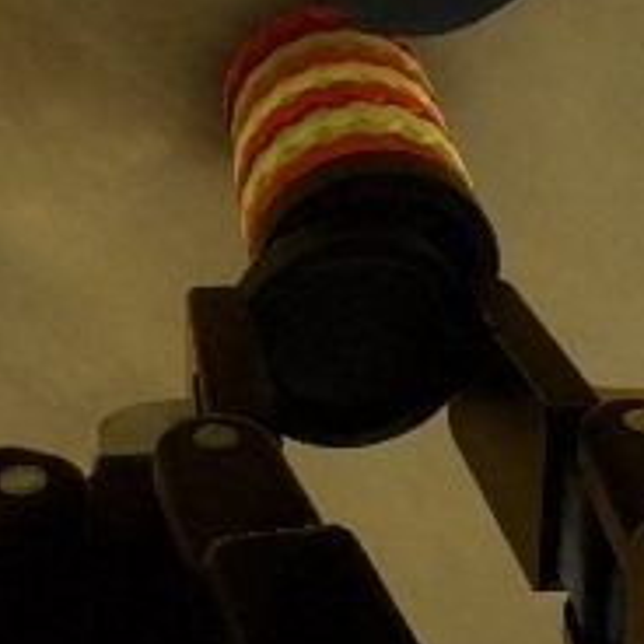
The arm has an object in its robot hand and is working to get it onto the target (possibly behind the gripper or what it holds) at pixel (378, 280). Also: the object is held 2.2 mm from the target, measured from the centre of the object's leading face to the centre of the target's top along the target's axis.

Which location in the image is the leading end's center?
[344, 322]
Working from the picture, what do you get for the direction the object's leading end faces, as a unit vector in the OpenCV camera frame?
[-0.06, -0.42, 0.90]
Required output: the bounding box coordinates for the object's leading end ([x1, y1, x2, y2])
[226, 216, 462, 419]
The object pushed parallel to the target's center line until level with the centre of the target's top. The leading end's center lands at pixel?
[341, 312]
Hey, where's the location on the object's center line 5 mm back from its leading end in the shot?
[351, 343]
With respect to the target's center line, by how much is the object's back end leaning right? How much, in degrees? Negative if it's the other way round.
+2.1
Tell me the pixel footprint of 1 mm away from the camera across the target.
6.3
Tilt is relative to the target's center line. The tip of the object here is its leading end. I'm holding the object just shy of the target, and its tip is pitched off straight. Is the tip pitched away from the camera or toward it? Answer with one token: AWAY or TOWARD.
AWAY
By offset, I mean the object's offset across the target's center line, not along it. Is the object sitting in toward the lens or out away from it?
out
